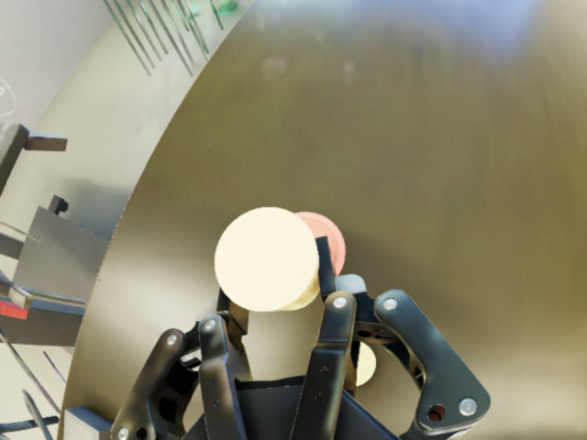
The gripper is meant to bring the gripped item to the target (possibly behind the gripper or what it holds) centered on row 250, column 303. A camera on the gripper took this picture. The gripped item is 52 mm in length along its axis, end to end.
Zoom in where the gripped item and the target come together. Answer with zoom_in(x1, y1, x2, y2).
zoom_in(170, 110, 430, 370)
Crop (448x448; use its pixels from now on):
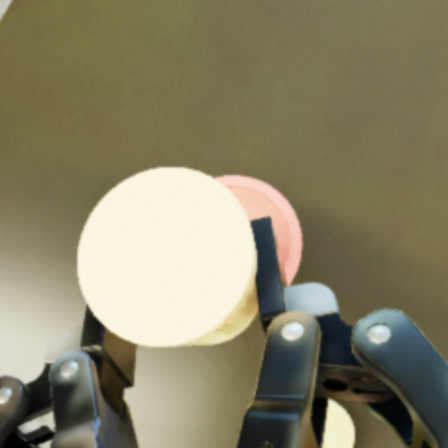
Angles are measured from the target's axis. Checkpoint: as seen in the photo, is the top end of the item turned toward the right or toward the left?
left
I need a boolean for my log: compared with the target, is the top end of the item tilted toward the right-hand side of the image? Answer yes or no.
no
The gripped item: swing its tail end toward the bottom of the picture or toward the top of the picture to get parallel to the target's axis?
down
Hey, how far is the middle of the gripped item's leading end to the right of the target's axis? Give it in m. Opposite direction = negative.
-0.0061
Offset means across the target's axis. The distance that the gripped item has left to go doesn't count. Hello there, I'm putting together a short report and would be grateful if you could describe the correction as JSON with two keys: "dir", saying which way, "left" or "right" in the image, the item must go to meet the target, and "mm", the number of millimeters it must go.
{"dir": "right", "mm": 6.1}
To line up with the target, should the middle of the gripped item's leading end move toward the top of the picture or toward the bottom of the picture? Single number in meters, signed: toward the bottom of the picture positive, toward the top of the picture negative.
-0.0207
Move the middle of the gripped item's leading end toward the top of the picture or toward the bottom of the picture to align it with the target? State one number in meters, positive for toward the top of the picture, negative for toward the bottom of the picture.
0.0207
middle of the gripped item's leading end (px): (207,289)
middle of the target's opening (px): (230,241)
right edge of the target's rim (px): (291,239)
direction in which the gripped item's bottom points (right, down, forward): [0.21, 0.35, 0.91]
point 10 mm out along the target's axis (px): (227,235)
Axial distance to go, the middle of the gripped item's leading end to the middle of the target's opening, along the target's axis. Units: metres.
Hard to tell from nearly end-on: about 0.0130 to 0.0340 m. A look from the side would settle it.
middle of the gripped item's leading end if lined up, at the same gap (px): (225,230)
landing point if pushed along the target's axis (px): (214,296)
